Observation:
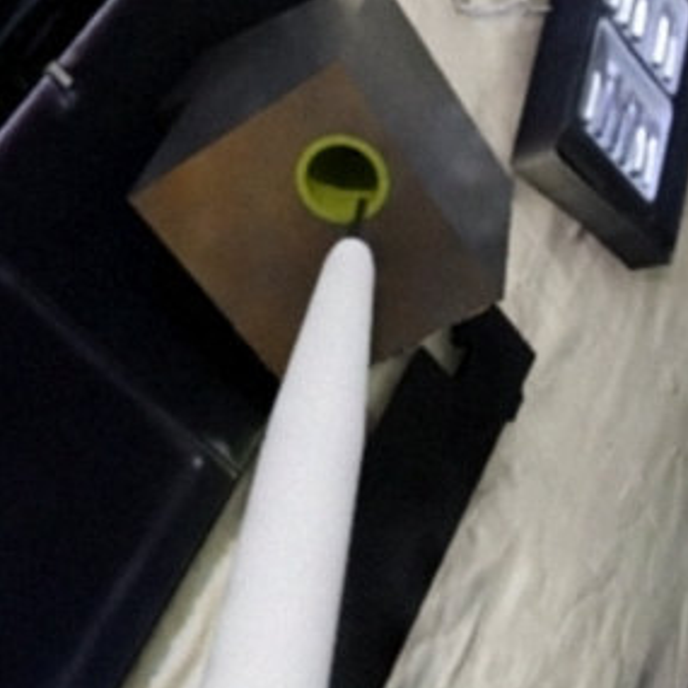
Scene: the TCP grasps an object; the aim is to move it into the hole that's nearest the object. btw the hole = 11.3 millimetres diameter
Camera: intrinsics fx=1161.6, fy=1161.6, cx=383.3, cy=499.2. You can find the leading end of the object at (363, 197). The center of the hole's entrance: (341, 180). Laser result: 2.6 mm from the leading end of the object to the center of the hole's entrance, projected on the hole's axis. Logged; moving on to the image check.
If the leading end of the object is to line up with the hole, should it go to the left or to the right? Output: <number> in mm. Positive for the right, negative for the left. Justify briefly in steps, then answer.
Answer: Leading end at (363, 197), hole at (341, 180)
Gap along the axis ≈ 2.6 mm
Pushed straight in, it lands at (366, 189)
Its miss has a component of 25.7 px to the right
Scale that way ≈ 6.72 px/mm
Offset = 25.7 / 6.72 = 3.8 mm
Answer: -3.8
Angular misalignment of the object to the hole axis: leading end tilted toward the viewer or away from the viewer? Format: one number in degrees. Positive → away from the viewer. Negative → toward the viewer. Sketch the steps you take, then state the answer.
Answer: Leading end at (363, 197)
50 mm back along its center line: (327, 378)
If it were straight, that would be at (305, 389)
The difference has a component of 16.8 px toward the viewer
At about 7.05 px/mm, that's 16.8 / 7.05 = 2.4 mm
Its tail end leans asin(2.4 / 50) = 3° that way, so its leading end points away from the viewer
Answer: 3
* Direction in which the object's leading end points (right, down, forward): [0.07, -0.62, 0.78]
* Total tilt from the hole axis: 4 degrees
